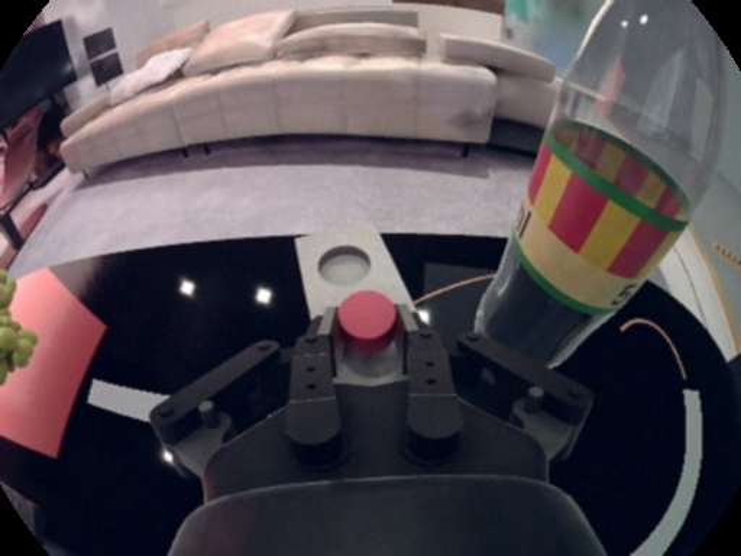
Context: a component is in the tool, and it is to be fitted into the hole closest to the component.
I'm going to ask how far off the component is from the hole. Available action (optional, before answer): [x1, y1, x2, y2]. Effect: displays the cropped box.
[310, 270, 460, 420]
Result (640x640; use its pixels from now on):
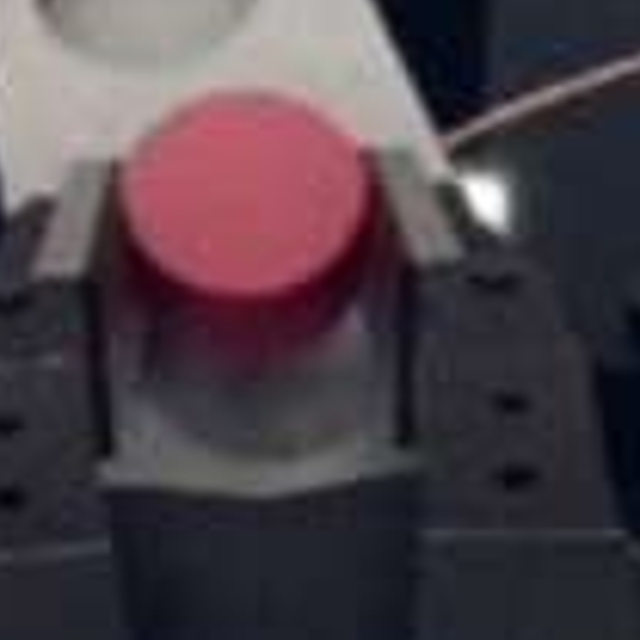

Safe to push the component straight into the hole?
No. Move the component 2 mm right and 6 mm towards the camera. Then push it straight in.

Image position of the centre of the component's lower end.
[246, 253]

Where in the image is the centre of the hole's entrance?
[268, 332]

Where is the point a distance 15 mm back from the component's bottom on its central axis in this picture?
[243, 191]

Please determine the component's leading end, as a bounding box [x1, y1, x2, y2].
[124, 150, 368, 365]

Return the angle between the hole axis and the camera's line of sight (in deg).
25°

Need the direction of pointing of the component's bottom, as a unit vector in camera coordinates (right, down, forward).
[0.01, 0.61, 0.79]

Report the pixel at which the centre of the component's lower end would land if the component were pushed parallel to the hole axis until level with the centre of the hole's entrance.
[248, 292]

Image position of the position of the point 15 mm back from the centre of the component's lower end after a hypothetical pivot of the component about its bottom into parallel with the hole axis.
[242, 189]
